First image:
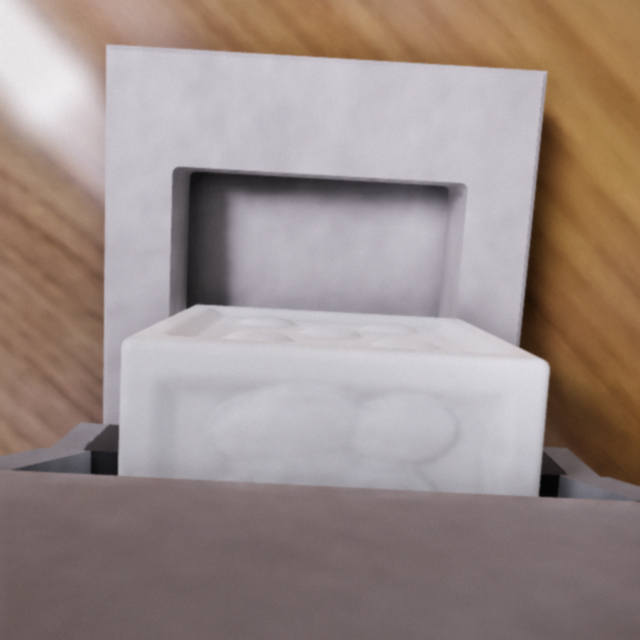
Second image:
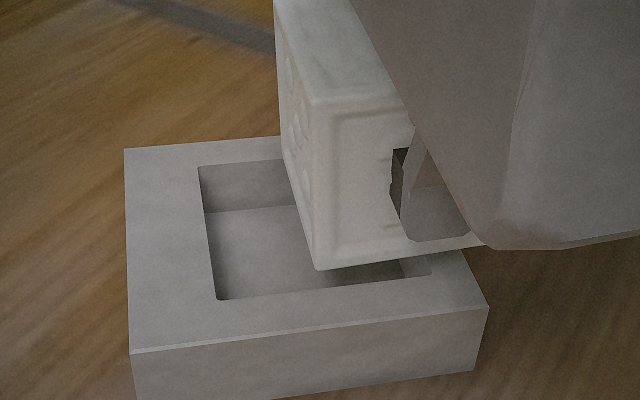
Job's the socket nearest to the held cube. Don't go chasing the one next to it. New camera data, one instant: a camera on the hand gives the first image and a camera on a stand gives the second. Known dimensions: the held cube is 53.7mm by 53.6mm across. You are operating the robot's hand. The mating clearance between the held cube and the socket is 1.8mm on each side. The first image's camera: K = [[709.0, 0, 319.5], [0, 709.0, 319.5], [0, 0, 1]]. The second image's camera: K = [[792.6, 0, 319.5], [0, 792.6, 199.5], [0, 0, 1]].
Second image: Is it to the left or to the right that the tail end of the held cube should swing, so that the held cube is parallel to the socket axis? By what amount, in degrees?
3° right

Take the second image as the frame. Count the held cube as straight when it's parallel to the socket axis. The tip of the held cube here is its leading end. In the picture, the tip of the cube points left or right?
right

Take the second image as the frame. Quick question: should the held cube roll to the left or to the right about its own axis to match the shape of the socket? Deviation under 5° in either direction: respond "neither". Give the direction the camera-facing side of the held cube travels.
neither

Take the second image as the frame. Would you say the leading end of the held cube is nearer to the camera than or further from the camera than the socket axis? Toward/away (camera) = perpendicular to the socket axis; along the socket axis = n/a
further

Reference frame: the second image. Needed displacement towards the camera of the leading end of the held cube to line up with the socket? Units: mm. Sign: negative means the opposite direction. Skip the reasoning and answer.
10

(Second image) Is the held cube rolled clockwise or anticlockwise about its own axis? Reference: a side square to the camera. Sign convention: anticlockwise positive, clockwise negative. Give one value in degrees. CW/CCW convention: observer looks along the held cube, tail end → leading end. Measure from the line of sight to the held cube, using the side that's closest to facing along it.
17

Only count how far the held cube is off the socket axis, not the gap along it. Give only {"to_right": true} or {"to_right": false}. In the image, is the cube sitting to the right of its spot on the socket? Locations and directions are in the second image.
{"to_right": true}

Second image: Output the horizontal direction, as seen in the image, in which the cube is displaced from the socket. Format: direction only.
right
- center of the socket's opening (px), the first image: [312, 321]
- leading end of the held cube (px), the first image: [320, 443]
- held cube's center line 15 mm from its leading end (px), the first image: [321, 466]
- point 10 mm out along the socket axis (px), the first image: [312, 329]
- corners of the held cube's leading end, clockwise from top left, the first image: [192, 303], [463, 318], [443, 577], [182, 564]
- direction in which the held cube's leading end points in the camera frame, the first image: [-0.01, -0.10, 0.99]
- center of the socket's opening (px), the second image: [306, 216]
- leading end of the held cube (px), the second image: [387, 195]
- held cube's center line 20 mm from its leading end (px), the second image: [390, 139]
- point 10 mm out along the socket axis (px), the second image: [307, 189]
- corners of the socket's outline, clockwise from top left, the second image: [197, 166], [377, 149], [433, 275], [216, 301]
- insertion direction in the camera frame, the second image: [-0.04, 0.77, 0.63]
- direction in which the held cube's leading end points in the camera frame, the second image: [0.02, 0.77, 0.64]
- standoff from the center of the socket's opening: 2 mm
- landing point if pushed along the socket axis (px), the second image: [386, 201]
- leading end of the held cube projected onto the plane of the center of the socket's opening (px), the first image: [320, 439]
